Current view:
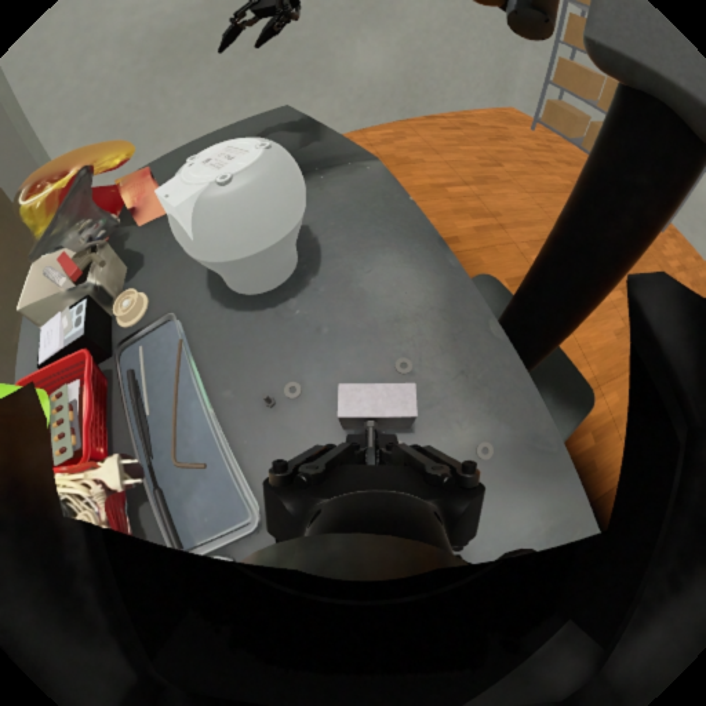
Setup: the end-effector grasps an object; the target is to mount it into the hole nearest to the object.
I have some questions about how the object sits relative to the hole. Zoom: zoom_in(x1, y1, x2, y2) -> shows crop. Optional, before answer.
zoom_in(320, 350, 460, 490)
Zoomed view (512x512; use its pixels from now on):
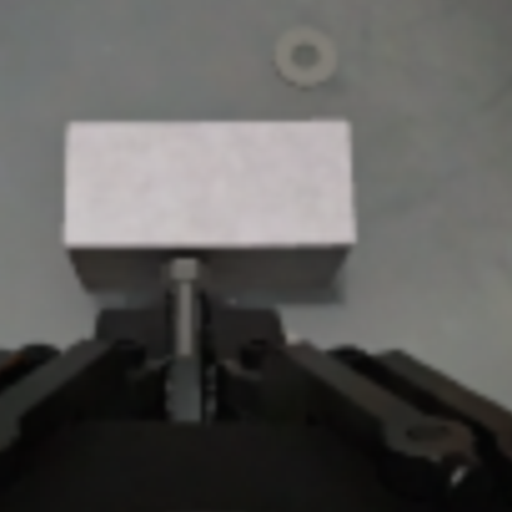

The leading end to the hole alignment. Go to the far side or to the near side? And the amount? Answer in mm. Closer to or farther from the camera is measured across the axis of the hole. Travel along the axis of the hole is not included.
Can't tell exactly from this view: probably between 7 mm to the near side and 12 mm to the far side. A closer look or another angle would help.

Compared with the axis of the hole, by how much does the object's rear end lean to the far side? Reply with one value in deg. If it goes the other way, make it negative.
0

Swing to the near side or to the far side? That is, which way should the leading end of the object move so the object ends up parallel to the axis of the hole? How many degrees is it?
0°
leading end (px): (185, 265)
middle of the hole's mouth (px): (185, 264)
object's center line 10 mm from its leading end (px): (185, 312)
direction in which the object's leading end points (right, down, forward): [0.02, -0.90, 0.44]
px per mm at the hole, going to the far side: 1.1
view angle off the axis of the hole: 76°
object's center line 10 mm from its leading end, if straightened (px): (185, 312)
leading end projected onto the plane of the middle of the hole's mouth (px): (185, 259)
